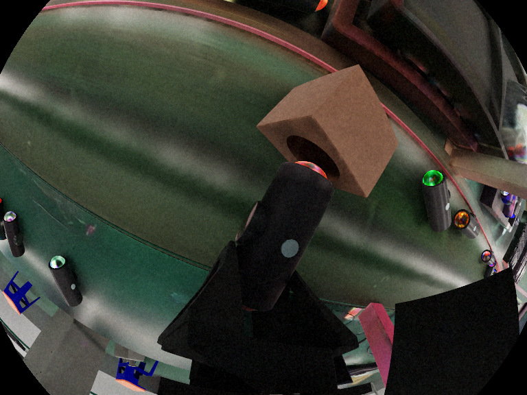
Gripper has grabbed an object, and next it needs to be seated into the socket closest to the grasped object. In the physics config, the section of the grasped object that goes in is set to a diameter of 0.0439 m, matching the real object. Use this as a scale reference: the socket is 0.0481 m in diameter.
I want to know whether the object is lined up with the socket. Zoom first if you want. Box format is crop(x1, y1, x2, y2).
crop(130, 70, 410, 350)
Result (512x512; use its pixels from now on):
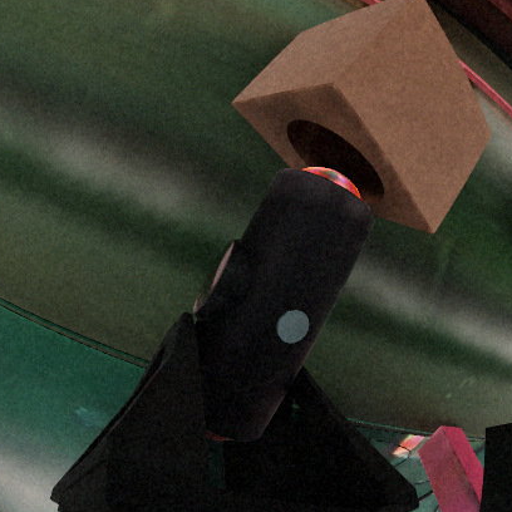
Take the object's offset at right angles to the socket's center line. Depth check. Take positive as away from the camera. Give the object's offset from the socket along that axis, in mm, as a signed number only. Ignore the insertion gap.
+3.2
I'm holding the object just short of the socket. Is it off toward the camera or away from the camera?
It's off away from the camera.
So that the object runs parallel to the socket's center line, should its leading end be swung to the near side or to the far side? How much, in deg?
Near side, 0.8°
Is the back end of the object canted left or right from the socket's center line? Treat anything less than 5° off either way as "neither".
Right
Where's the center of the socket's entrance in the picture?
(333, 163)
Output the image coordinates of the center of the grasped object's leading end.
(336, 175)
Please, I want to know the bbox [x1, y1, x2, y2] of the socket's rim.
[286, 119, 384, 203]
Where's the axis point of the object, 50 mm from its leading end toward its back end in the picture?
(280, 286)
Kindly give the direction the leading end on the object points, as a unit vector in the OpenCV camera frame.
[0.47, -0.88, 0.10]
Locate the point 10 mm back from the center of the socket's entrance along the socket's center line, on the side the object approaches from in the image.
(319, 181)
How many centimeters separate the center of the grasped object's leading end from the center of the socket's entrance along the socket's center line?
0.22 cm
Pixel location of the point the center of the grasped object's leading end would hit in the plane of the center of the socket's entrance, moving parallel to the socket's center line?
(339, 171)
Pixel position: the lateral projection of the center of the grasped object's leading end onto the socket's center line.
(330, 167)
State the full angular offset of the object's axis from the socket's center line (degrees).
11.6°
